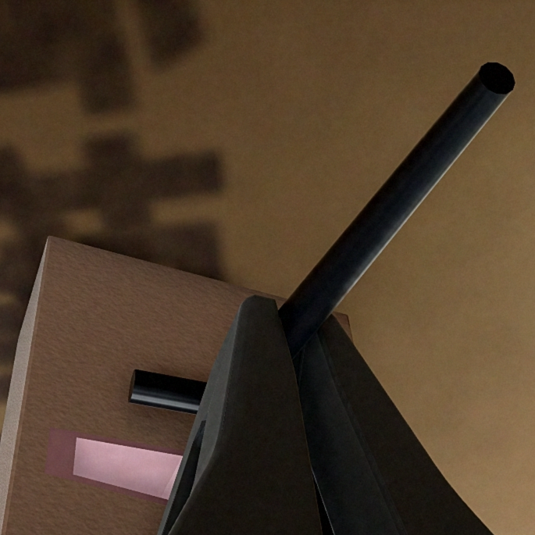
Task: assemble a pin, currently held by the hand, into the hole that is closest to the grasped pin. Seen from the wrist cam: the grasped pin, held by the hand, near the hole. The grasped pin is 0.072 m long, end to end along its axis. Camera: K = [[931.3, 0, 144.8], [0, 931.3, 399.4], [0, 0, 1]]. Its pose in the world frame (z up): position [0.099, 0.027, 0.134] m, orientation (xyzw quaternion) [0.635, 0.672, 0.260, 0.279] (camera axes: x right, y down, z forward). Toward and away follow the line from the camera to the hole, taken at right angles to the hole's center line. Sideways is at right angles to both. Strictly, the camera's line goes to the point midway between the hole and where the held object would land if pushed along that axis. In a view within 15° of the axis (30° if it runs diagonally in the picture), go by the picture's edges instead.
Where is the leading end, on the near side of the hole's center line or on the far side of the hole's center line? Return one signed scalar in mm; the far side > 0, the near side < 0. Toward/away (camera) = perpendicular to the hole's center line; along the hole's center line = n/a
12.1
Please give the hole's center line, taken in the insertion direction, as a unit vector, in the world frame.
[0.96, -0.26, 0.00]
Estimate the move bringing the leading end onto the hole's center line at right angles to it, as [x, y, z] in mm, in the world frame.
[-1.3, -4.6, 11.1]
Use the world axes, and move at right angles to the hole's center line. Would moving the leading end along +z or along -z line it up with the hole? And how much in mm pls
+z, 11.1 mm
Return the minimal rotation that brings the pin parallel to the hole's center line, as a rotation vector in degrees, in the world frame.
[-6, -24, -4]
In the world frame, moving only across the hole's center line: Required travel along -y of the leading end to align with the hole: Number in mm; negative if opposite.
4.6
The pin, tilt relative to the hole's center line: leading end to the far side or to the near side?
far side
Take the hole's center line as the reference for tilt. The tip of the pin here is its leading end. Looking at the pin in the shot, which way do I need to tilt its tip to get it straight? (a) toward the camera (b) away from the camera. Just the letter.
a
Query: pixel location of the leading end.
(224,409)
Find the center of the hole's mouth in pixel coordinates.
(182,479)
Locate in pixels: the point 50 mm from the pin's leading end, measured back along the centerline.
(367,235)
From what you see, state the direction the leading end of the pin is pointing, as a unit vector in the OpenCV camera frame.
[-0.19, 0.33, 0.92]
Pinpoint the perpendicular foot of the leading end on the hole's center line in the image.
(192,459)
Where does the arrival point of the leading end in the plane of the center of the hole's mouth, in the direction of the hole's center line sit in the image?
(214,428)
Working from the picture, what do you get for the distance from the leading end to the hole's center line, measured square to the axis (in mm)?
12.1 mm
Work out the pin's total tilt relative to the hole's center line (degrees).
25°
